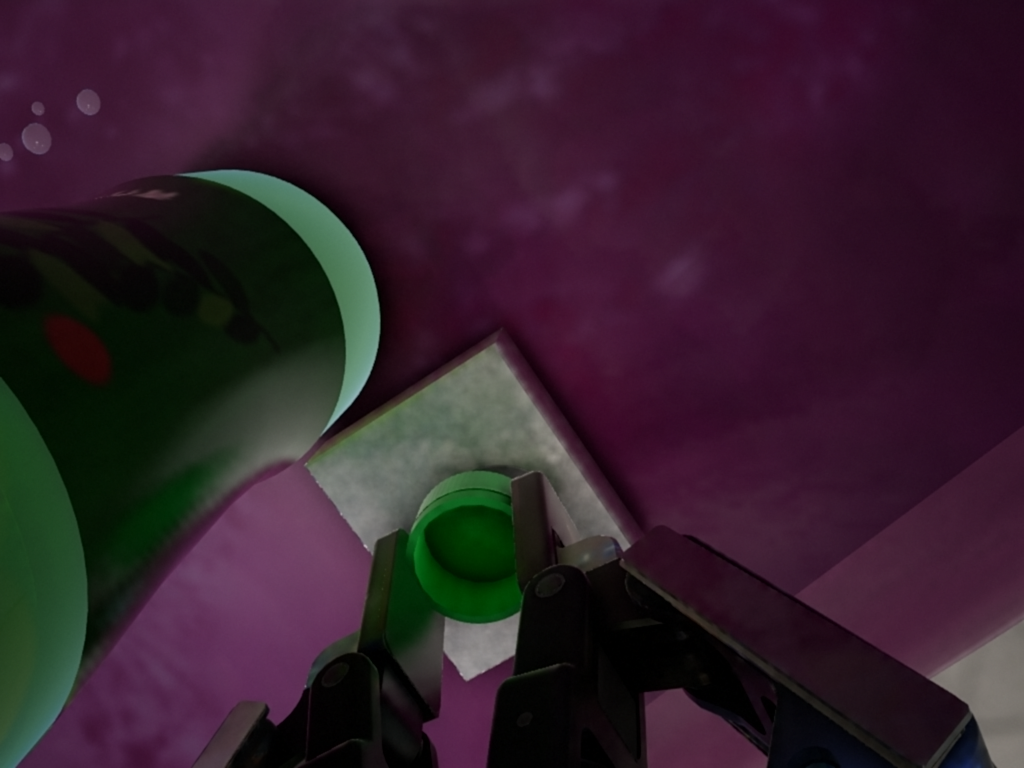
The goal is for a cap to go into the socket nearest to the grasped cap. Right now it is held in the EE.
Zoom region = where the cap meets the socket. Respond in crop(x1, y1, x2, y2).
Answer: crop(330, 350, 670, 690)
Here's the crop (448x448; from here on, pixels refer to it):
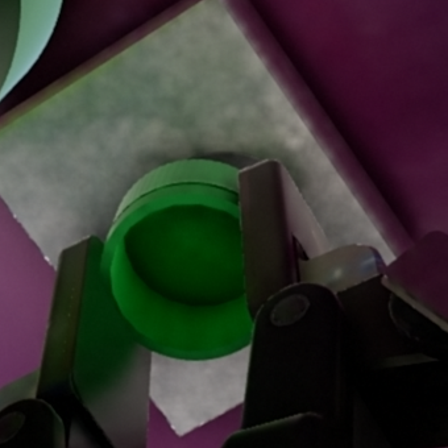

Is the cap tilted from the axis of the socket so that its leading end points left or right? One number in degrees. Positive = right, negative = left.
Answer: -3

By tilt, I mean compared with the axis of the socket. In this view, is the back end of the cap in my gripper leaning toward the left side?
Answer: No

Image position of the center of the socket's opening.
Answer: [227, 232]

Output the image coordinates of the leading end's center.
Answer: [199, 233]

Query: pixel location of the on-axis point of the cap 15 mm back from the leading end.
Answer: [192, 274]

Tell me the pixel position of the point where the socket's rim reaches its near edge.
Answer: [249, 155]

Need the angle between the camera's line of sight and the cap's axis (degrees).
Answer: 26°

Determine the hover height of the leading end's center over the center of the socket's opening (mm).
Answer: 2.9 mm

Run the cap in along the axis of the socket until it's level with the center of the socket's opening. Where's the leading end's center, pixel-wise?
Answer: [202, 226]
